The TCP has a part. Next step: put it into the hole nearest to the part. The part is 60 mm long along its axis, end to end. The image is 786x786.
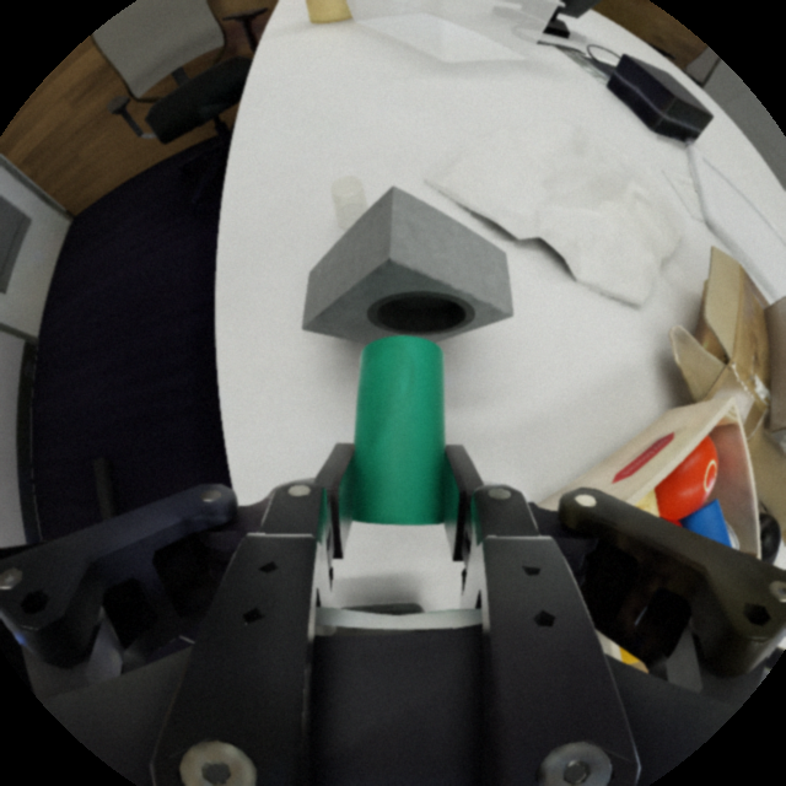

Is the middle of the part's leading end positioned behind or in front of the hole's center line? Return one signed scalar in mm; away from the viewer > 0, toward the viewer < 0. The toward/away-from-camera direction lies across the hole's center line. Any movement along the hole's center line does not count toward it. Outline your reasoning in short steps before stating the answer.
Leading end at (402, 355), hole at (420, 316)
Gap along the axis ≈ 18.5 mm
Pushed straight in, it lands at (403, 310)
Its miss has a component of 6.0 px toward the viewer
Scale that way ≈ 1.01 px/mm
Offset = 6.0 / 1.01 = 5.9 mm
=> -5.9
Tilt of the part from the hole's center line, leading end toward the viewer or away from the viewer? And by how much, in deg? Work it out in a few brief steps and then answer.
If it were straight, the part would be seen about 73° from end-on
It's seen about 63° from end-on
Its tail end leans 73 - 63 = 10° toward the viewer, so its leading end points away from the viewer
=> away, 10°
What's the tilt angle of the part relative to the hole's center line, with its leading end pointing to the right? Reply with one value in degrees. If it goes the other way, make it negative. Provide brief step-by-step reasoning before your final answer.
Leading end at (402, 355)
50 mm back along its center line: (398, 492)
If it were straight, that would be at (398, 491)
The difference has a component of 1.0 px to the right
At about 2.91 px/mm, that's 1.0 / 2.91 = 0.3 mm
Its tail end leans asin(0.3 / 50) = 0° that way
=> 0
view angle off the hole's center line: 67°
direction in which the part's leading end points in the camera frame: [0.03, -0.94, 0.35]
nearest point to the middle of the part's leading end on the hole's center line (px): (420, 359)
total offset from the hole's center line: 9.1 mm
